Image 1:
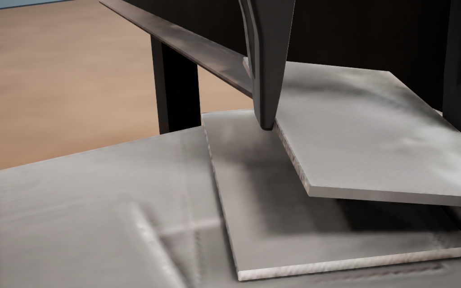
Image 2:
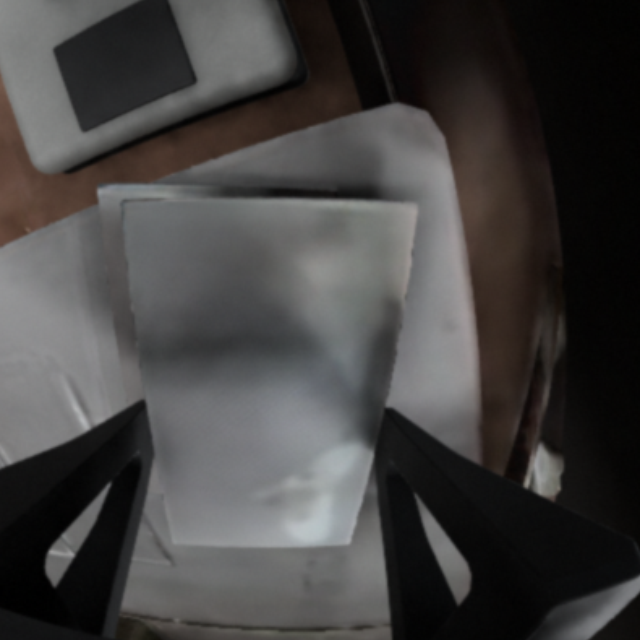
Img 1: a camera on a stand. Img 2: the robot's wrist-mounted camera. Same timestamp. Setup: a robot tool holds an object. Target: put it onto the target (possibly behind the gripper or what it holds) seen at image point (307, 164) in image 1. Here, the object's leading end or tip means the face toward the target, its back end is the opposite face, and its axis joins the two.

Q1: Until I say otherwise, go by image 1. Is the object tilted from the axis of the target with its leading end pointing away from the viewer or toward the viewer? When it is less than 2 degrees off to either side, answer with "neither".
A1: toward

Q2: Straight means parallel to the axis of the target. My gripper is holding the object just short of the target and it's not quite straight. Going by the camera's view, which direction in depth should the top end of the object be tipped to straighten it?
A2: Toward the camera

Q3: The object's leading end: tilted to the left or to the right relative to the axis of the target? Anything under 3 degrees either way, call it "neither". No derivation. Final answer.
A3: left

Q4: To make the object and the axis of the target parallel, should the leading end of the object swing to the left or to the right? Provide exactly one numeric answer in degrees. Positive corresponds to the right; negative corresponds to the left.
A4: 10

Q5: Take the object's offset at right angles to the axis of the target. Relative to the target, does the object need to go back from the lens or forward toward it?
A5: Forward toward the lens, 5.1 mm.

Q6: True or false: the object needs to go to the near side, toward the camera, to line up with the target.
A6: True

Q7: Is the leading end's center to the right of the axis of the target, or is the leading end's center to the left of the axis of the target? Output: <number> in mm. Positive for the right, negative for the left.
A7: 16.3

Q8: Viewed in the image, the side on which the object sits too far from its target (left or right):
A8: Right

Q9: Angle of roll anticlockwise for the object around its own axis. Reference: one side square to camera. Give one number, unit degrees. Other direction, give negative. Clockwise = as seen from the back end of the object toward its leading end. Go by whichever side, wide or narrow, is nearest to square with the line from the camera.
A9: 21
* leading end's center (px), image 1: (358, 121)
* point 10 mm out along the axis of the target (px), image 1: (307, 136)
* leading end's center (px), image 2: (266, 419)
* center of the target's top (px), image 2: (214, 384)
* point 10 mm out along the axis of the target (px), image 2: (205, 405)
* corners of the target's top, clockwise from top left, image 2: (95, 184), (338, 190), (304, 518), (144, 491)
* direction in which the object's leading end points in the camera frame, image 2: [0.03, -0.41, 0.91]
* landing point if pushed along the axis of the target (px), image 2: (273, 389)
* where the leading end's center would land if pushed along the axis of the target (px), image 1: (357, 158)
